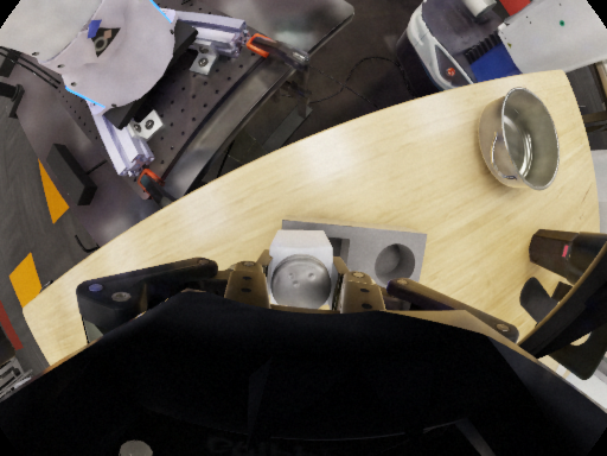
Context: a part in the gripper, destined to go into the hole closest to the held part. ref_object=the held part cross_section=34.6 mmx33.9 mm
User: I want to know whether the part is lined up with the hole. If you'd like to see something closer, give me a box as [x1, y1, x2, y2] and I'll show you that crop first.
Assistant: [220, 170, 370, 320]
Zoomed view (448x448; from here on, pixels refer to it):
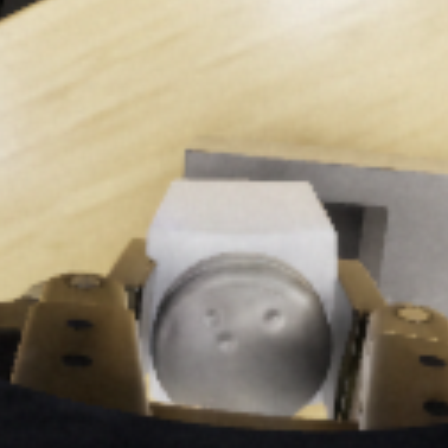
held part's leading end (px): (239, 248)
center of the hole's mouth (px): (311, 271)
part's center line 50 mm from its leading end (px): (240, 319)
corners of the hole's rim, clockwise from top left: (247, 194), (389, 206), (370, 343), (234, 332)
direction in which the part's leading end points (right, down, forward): [-0.01, -0.16, 0.99]
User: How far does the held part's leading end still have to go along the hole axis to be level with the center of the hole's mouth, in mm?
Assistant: Hard to tell at this size: probably 1 to 22 mm. A closer look would settle it.
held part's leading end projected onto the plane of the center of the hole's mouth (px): (239, 238)
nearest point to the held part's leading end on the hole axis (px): (315, 282)
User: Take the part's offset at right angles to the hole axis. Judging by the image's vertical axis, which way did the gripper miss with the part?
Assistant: Up
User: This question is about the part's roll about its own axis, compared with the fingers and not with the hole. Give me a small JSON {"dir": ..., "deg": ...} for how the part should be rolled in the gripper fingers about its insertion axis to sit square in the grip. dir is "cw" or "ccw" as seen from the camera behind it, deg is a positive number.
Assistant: {"dir": "cw", "deg": 6.2}
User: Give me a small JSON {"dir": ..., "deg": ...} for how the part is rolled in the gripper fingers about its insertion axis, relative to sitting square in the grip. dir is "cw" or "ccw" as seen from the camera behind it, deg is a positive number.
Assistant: {"dir": "ccw", "deg": 6.2}
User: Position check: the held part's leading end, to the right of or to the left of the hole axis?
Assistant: left
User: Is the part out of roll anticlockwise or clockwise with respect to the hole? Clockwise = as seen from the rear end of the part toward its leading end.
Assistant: anticlockwise
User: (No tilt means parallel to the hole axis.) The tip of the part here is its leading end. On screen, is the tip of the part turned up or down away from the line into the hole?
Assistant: up
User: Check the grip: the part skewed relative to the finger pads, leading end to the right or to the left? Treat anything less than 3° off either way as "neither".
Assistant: neither
